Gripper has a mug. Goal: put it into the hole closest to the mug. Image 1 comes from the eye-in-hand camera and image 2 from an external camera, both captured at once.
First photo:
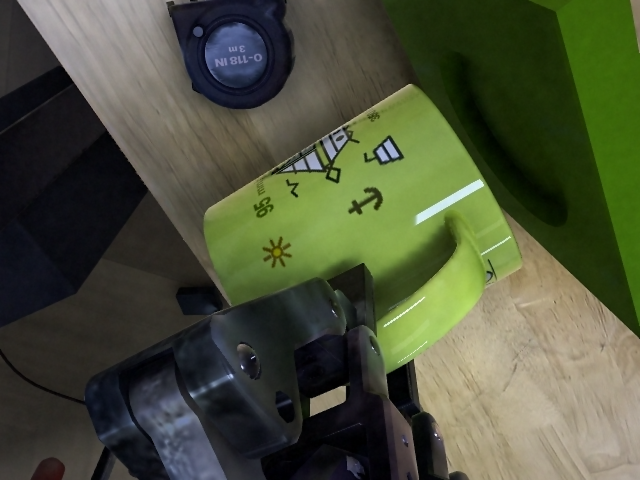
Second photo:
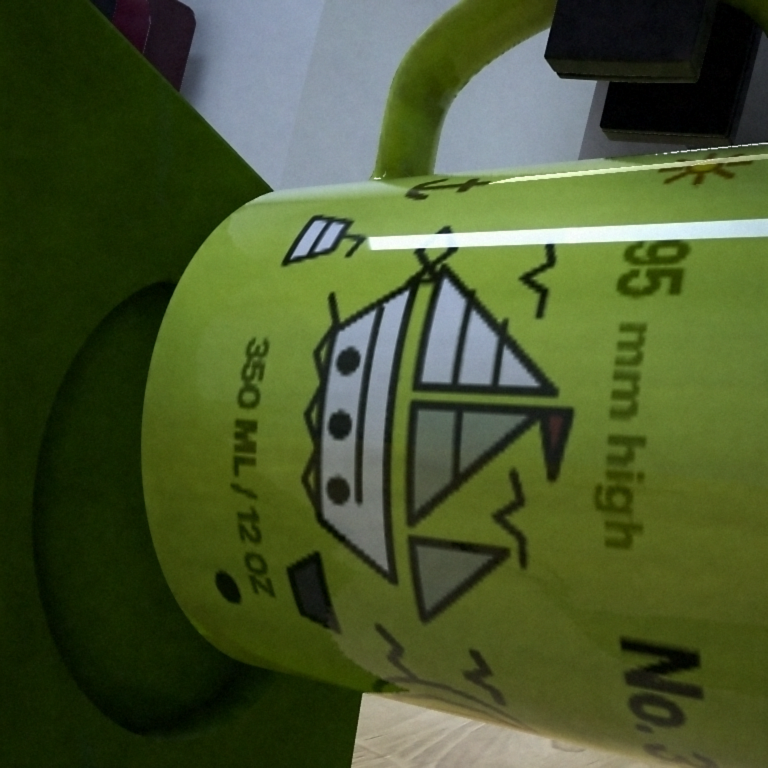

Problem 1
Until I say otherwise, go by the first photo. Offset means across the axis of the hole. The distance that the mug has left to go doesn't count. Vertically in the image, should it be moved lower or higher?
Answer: Higher
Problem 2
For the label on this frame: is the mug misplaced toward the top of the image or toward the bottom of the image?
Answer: Bottom
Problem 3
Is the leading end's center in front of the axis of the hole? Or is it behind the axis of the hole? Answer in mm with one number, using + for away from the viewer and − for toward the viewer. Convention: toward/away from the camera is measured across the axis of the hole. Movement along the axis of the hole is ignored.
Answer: -13.3
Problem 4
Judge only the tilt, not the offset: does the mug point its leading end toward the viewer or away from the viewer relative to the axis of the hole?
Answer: toward
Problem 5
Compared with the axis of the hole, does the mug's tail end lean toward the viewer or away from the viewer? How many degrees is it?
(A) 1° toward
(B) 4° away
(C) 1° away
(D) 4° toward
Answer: B
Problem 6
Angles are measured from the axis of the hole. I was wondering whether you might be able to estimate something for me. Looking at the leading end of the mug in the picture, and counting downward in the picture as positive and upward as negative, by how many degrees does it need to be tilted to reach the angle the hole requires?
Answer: -3°
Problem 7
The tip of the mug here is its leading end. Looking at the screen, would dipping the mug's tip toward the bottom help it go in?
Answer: No
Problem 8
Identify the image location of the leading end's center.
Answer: (465, 175)
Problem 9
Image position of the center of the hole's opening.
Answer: (499, 140)
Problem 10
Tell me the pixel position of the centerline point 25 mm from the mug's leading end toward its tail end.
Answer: (409, 208)
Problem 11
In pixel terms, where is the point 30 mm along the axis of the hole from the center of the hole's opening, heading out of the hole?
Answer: (438, 181)
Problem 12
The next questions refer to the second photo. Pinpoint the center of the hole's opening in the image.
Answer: (213, 501)
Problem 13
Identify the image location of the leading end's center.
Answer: (306, 426)
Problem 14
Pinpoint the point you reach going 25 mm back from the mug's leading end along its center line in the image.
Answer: (430, 435)
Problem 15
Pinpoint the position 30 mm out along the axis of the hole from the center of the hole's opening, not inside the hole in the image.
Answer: (349, 504)
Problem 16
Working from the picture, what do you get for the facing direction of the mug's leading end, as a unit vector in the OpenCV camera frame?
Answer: [-0.86, -0.03, 0.50]
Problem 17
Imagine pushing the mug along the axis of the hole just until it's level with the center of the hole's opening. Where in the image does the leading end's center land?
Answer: (210, 429)
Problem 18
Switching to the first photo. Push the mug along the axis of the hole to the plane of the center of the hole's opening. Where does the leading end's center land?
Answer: (512, 143)
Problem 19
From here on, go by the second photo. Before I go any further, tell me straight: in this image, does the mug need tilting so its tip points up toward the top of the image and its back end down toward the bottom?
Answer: No
